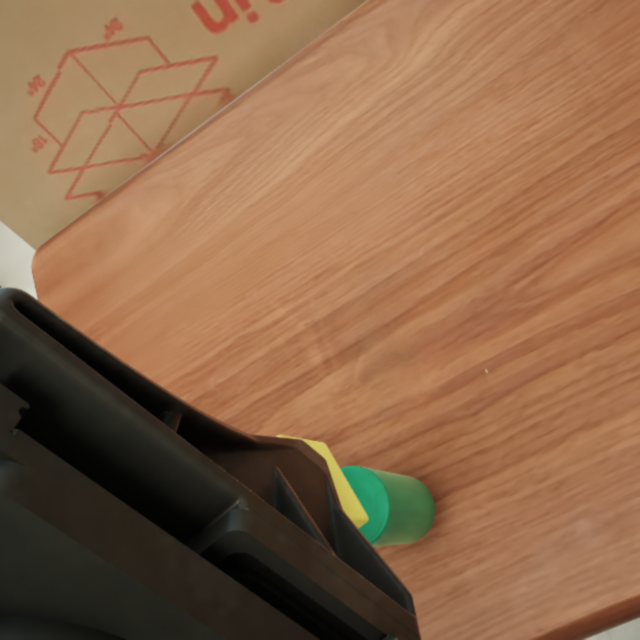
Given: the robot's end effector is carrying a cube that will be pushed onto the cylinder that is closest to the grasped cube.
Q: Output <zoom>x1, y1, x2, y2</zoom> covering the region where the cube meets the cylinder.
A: <zoom>220, 390, 450, 620</zoom>
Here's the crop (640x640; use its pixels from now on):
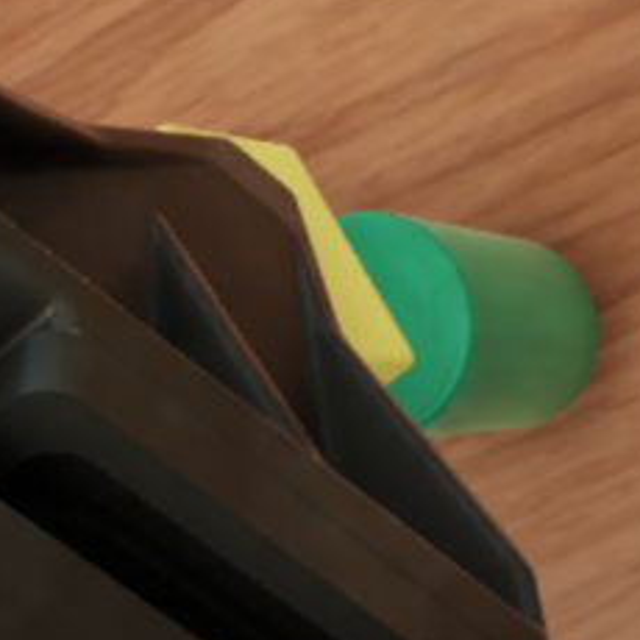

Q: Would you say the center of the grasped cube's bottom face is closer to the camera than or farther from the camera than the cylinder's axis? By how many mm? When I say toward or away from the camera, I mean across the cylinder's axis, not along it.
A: 3.0 mm farther

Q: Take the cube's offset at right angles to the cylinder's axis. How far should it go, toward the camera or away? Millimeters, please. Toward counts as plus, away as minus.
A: +3.0 mm

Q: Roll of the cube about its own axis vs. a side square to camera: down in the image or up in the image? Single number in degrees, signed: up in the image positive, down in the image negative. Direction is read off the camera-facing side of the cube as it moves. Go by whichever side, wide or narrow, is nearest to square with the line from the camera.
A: 32

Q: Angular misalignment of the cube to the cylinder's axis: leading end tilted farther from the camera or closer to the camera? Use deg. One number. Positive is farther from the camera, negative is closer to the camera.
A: -5

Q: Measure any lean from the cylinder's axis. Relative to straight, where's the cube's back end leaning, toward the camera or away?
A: It's leaning away from the camera.

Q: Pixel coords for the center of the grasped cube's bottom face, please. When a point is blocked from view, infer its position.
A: (268, 317)

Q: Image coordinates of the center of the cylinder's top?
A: (364, 324)

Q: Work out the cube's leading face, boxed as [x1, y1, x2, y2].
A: [131, 142, 422, 499]

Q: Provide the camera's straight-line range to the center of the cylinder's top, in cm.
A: 23.6 cm

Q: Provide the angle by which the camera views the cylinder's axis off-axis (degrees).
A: 23

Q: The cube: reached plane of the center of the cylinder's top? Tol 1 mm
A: No

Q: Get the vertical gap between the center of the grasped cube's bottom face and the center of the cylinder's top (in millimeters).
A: 22.7

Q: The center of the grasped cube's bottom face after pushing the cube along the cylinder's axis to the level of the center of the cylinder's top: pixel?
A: (343, 320)
